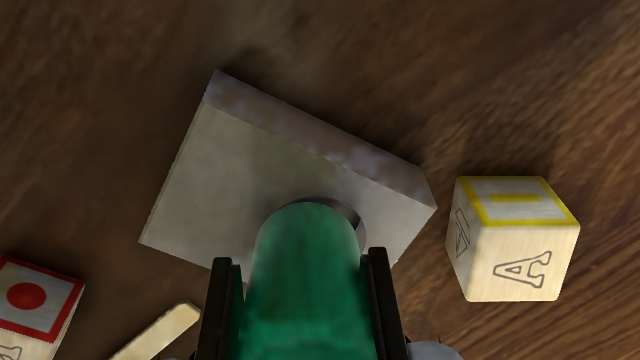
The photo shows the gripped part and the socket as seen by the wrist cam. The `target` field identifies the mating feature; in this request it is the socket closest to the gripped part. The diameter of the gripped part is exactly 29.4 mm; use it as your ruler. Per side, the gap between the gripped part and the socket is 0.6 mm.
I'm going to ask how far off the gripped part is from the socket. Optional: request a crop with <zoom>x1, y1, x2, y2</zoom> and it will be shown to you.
<zoom>180, 120, 420, 360</zoom>
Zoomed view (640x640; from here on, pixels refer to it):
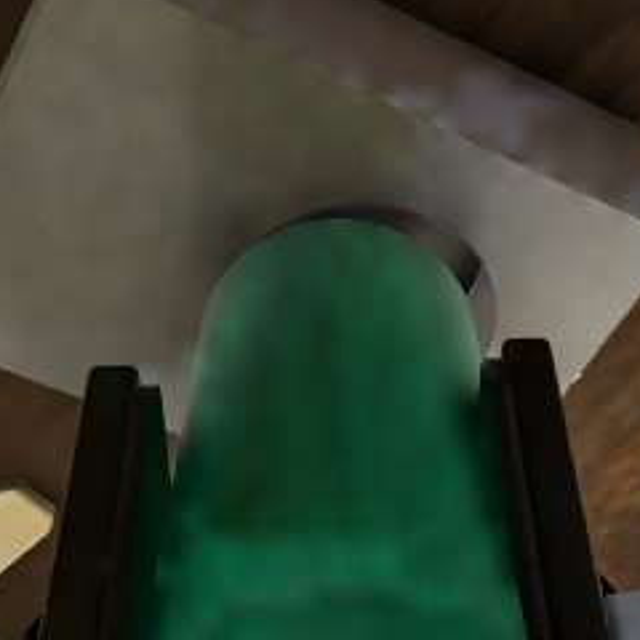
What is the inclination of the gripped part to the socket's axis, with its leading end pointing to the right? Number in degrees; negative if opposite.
0
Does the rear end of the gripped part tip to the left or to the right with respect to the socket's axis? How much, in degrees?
0°
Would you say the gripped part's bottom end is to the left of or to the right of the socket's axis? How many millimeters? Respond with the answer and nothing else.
left, 2.5 mm
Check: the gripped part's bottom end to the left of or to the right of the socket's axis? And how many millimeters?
left, 2.5 mm
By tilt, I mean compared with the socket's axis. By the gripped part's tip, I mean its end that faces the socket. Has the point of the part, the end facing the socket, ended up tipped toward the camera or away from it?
Away from it
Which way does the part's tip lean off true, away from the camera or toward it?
Away
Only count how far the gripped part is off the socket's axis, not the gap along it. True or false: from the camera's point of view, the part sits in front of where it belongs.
True
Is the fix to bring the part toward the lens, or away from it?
Away from the lens, 1.6 mm.
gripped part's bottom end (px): (338, 340)
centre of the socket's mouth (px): (360, 319)
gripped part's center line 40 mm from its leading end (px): (340, 580)
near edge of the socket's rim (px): (357, 203)
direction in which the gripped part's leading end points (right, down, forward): [-0.03, -0.36, 0.93]
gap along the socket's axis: 5.8 mm
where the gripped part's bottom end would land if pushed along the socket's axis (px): (337, 308)
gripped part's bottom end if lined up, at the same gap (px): (361, 351)
